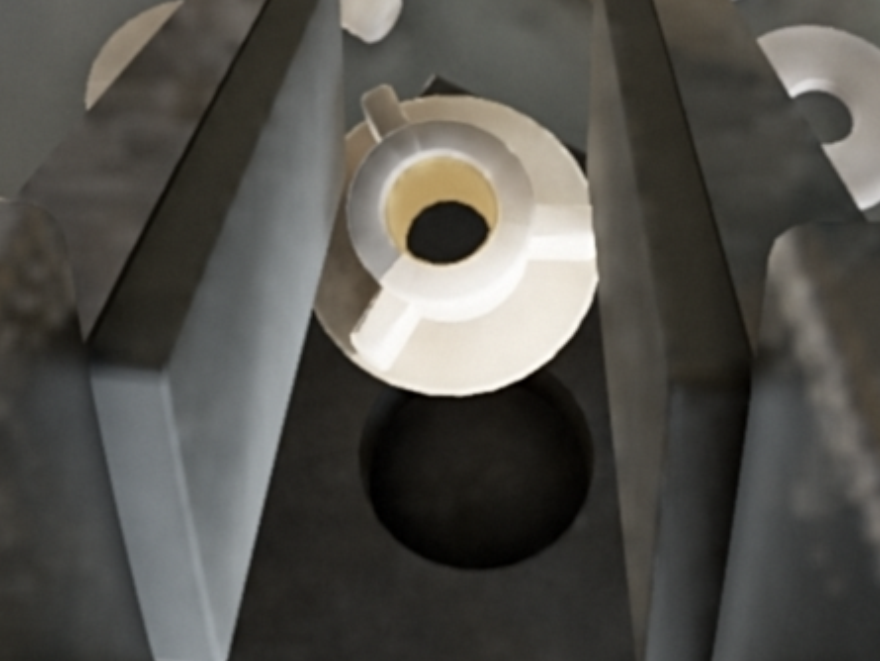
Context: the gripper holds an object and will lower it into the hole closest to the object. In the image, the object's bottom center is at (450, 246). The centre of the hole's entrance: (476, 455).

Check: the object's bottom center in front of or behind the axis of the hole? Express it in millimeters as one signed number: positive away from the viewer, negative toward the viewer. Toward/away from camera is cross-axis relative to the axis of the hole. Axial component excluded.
7
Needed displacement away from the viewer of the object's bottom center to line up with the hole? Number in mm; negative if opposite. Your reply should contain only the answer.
-7
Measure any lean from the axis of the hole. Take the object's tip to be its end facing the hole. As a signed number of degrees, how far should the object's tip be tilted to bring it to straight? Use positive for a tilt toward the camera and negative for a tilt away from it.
+16.7°
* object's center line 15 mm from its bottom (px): (443, 217)
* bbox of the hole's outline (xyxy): [358, 347, 594, 569]
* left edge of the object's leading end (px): (302, 257)
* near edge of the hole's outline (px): (488, 569)
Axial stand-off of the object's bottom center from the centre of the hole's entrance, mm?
Unclear when looking along the axis: probably 32 to 47 mm. A look from the side would settle it.
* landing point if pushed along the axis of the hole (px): (464, 389)
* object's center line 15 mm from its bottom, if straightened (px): (442, 157)
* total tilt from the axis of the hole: 16.7°
